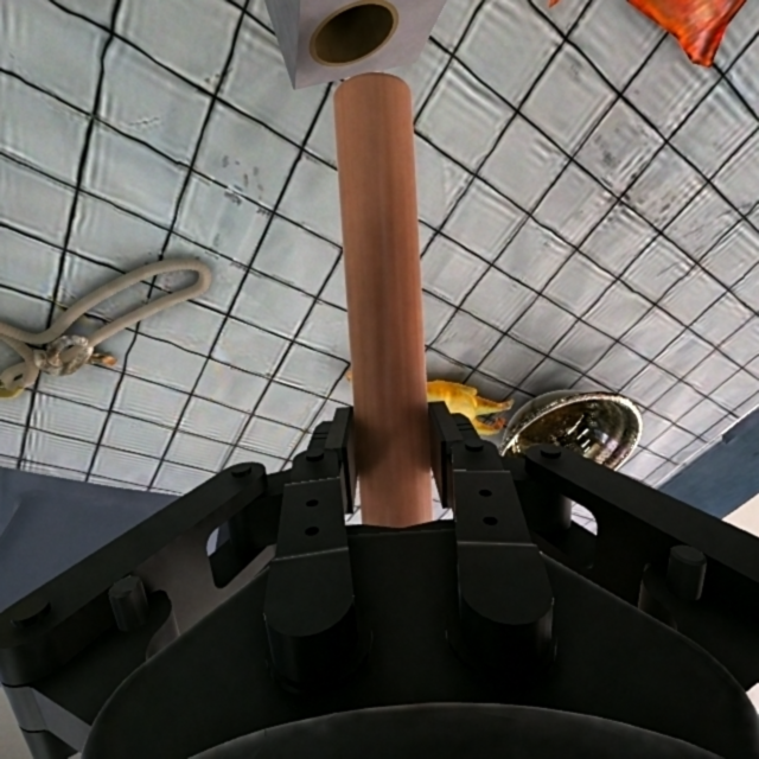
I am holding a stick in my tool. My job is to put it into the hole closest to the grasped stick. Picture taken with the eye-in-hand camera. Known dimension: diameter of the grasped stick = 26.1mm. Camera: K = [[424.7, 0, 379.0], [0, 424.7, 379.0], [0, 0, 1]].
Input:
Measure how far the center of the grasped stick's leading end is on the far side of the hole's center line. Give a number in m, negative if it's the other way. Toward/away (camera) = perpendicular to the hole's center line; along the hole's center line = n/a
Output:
-0.0038
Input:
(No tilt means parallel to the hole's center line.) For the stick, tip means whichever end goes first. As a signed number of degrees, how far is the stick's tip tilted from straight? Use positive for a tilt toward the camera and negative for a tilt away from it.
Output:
-6.7°
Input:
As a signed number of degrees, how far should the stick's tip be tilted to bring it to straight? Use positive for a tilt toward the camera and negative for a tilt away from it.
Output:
+6.7°
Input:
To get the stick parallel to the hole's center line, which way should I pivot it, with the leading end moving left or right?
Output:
Left
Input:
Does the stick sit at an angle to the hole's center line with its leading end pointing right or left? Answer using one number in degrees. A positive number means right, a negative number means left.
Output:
+13.8
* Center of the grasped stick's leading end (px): [371, 94]
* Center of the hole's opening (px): [353, 36]
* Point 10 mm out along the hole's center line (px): [363, 68]
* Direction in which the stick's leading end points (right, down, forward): [-0.06, -0.99, -0.09]
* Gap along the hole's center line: 0.0202 m
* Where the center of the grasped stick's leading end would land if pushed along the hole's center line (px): [352, 29]
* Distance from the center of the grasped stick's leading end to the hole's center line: 0.0038 m
